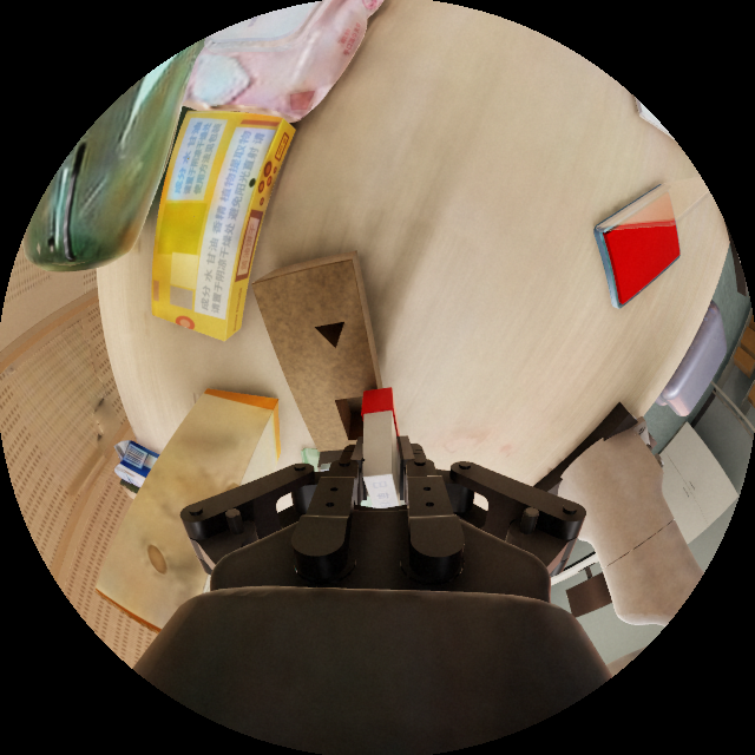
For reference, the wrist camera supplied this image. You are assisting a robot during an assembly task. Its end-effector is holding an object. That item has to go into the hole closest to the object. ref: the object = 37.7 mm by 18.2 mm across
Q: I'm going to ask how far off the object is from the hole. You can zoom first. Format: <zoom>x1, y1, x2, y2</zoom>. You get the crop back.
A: <zoom>260, 290, 500, 530</zoom>
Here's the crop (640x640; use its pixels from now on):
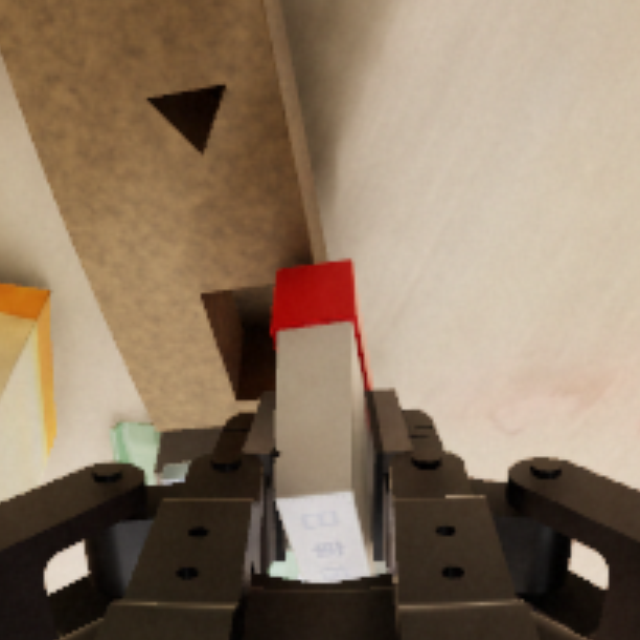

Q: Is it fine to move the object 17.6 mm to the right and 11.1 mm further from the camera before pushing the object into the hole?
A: No. That move goes the wrong way. Swing the object's rear end 4° further from the camera, pivoting on its leading end. Move the object 17.6 mm to the left and 11.1 mm further from the camera. Then push it straight in.

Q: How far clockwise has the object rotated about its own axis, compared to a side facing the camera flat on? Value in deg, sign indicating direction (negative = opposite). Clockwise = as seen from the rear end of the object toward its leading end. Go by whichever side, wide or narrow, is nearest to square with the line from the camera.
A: -9

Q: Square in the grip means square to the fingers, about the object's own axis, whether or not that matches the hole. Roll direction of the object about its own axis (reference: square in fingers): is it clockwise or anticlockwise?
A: Anticlockwise
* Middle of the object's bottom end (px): (327,327)
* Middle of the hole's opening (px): (256,347)
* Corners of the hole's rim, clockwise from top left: (199,293), (280,283), (307,394), (236,401)
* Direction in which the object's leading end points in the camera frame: [0.01, -0.50, 0.86]
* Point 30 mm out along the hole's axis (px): (249,437)
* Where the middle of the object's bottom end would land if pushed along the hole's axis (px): (326,317)
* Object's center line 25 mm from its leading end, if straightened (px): (329,403)
